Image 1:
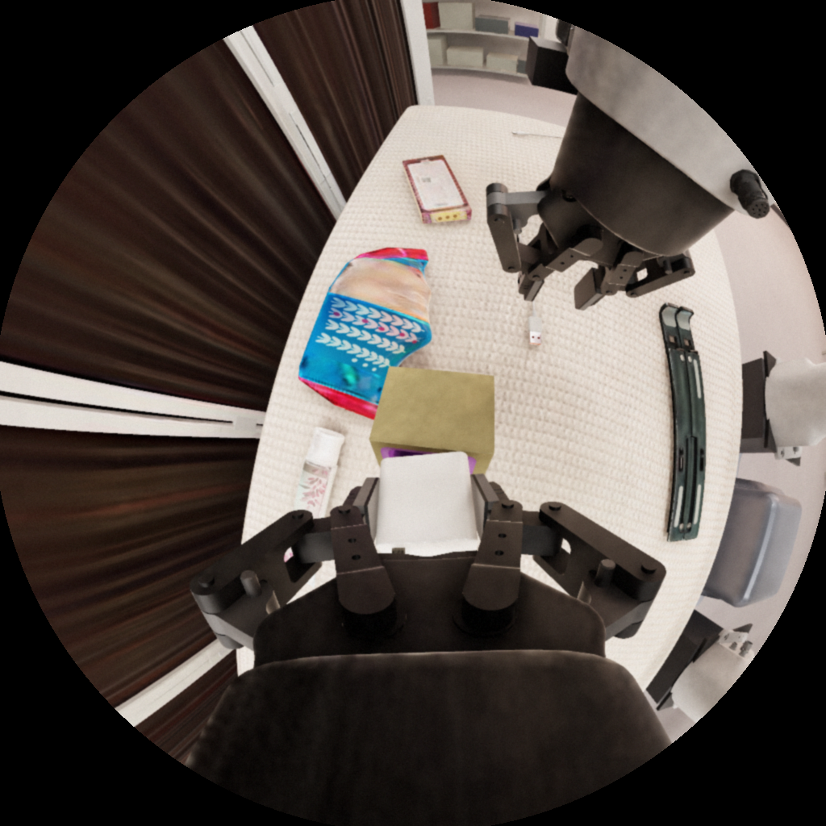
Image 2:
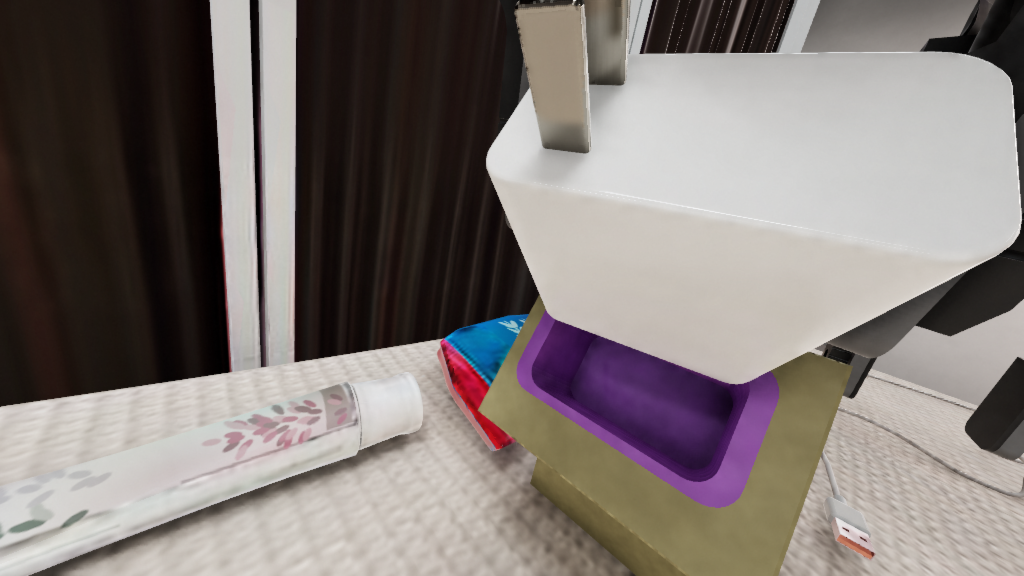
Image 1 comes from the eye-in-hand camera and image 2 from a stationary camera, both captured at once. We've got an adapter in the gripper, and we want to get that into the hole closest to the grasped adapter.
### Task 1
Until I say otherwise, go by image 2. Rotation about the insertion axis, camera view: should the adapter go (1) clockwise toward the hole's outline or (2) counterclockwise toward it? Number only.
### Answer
1

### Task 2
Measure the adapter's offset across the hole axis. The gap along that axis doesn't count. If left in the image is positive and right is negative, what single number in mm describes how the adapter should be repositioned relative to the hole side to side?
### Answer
+14.8 mm

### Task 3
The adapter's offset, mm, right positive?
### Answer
14.8 mm

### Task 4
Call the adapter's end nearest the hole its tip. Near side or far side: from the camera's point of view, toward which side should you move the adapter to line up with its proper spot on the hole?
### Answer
Near side

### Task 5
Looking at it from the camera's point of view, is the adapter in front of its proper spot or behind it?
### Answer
behind

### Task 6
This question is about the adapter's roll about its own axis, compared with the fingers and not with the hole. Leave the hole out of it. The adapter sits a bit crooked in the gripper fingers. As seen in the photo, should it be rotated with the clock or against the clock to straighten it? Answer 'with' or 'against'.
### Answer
with

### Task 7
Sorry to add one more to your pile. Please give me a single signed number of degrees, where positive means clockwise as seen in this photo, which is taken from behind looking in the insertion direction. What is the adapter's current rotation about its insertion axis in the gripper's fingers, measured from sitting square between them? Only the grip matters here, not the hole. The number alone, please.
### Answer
-6

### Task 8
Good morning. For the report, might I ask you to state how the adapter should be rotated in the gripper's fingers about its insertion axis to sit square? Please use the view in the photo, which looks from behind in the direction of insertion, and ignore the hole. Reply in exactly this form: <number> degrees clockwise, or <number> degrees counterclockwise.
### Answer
6 degrees clockwise

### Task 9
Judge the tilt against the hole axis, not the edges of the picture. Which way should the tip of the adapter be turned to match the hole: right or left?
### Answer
Right

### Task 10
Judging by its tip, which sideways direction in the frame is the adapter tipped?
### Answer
Left
